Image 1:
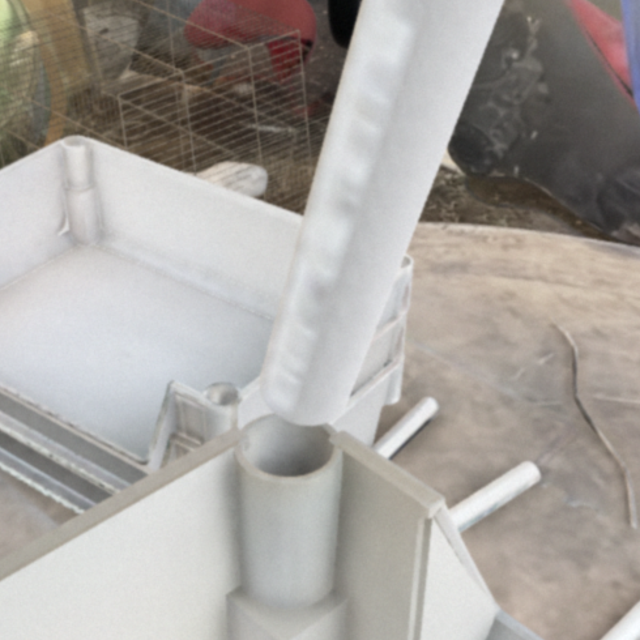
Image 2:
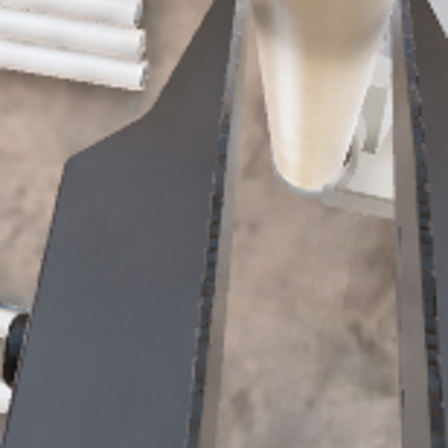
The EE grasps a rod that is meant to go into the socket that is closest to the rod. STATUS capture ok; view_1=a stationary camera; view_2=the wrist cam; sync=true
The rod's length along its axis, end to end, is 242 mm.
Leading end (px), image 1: (303, 389)
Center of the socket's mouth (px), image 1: (288, 445)
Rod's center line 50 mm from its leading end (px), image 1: (385, 139)
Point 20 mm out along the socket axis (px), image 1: (288, 347)
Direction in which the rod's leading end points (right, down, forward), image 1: [-0.16, 0.58, 0.80]
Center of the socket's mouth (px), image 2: (314, 153)
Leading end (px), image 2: (309, 150)
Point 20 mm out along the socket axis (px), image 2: (305, 173)
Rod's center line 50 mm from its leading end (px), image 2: (313, 108)
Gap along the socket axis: 13 mm
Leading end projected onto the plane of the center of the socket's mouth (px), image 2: (315, 139)
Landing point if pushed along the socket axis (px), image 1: (302, 453)
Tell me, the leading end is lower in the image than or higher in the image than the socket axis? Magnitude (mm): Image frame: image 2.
Higher, 3 mm
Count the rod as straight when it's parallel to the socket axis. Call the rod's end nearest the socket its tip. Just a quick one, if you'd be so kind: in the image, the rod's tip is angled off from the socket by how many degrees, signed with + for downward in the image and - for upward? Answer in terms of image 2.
+17°
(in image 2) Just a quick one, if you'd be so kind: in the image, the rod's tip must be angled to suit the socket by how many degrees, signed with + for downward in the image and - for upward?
-17°
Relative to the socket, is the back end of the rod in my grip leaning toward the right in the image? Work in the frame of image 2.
Yes
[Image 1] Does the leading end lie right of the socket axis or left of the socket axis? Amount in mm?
Right, 2 mm
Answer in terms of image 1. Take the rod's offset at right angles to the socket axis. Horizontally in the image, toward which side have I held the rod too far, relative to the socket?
The right.
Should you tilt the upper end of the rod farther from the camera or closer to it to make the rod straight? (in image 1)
farther
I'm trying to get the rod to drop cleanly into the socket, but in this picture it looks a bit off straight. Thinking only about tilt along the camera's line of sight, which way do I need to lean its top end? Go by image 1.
Away from the camera
